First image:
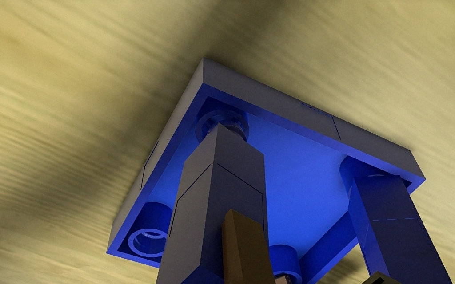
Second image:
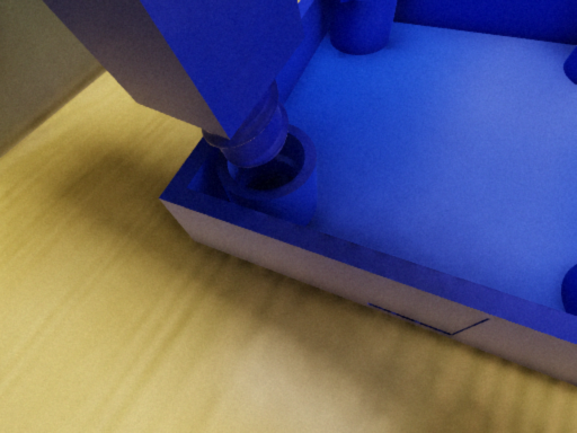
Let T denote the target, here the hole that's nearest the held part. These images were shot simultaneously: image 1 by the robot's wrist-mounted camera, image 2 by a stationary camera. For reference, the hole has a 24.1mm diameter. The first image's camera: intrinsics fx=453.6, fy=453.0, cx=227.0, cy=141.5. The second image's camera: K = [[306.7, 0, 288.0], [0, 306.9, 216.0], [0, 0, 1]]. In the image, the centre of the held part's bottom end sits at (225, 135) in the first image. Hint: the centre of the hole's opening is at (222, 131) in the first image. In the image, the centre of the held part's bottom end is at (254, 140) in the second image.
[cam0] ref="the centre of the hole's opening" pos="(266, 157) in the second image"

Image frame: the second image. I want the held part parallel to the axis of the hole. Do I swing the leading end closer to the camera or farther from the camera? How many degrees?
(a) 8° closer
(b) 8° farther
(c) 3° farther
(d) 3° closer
d
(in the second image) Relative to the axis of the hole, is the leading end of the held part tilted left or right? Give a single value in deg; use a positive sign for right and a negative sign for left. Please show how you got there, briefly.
Leading end at (254, 140)
30 mm back along its center line: (207, 52)
If it were straight, that would be at (229, 41)
The difference has a component of 23.5 px left
At about 4.7 px/mm, that's 23.5 / 4.7 = 5.0 mm
Its rear end leans asin(5.0 / 30) = 10° that way, so its leading end points right
Final answer: 10
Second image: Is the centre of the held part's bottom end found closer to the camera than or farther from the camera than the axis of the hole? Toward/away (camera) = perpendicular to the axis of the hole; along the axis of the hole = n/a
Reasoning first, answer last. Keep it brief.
The second image: leading end at (254, 140), hole at (266, 157)
The first image: leading end at (225, 135), hole at (222, 131)
Let g be the gap along the axis, d the offset away from the second image's camera, and s the offset to the right in the second image
s ≈ -2.0 mm
In the second image it looks 5.6 mm out along the axis: 0.66 g + 0.75 d + 0.01 s = 5.6
In the first image it looks 1.9 mm across the axis (right is positive): 0.99 d + 0.12 s = 1.9
Solving: g = 6.1 mm, d = 2.2 mm
Final answer: Farther
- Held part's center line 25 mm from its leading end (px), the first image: (223, 157)
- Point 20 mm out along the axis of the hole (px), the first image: (223, 153)
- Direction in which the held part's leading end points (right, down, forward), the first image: [0.04, -0.49, 0.87]
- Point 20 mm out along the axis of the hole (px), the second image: (254, 106)
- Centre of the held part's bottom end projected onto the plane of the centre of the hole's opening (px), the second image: (258, 154)
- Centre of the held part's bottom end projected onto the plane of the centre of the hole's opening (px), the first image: (225, 128)
